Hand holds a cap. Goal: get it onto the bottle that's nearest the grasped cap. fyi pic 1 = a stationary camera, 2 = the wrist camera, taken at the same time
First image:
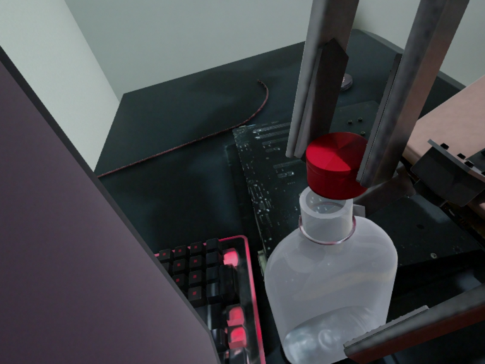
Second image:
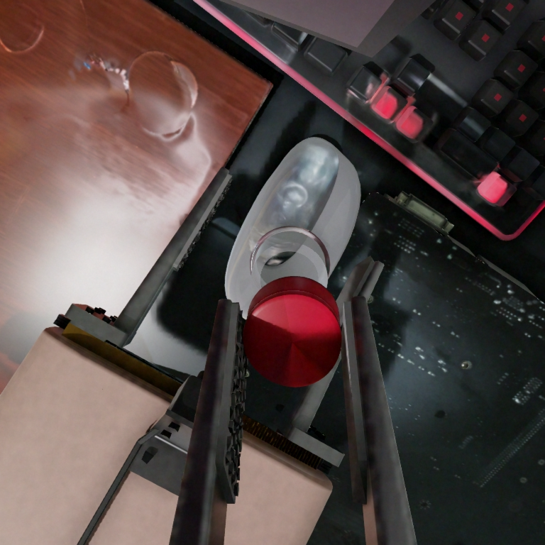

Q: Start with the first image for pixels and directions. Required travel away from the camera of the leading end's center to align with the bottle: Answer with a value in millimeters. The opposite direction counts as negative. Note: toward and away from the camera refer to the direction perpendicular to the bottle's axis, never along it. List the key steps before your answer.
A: The first image: leading end at (338, 177), bottle at (325, 199)
The second image: leading end at (293, 320), bottle at (289, 279)
Let g be the gap along the axis, d the offset away from the first image's camera, and s the offset to the right in the first image
s ≈ 6.4 mm
In the first image it looks 10.3 mm out along the axis: 0.7 g + 0.72 d - 0.02 s = 10.3
In the second image it looks 2.1 mm across the axis (right is positive): 0.62 d - 0.79 s = 2.1
Solving: g = 3.0 mm, d = 11.5 mm
Final answer: -11.5
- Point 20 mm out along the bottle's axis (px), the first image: (323, 167)
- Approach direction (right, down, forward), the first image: [0.22, 0.73, 0.64]
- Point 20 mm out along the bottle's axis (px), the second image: (288, 299)
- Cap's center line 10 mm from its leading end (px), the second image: (293, 332)
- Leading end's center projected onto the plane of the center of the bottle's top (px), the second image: (293, 317)
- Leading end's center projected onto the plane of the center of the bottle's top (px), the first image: (338, 182)
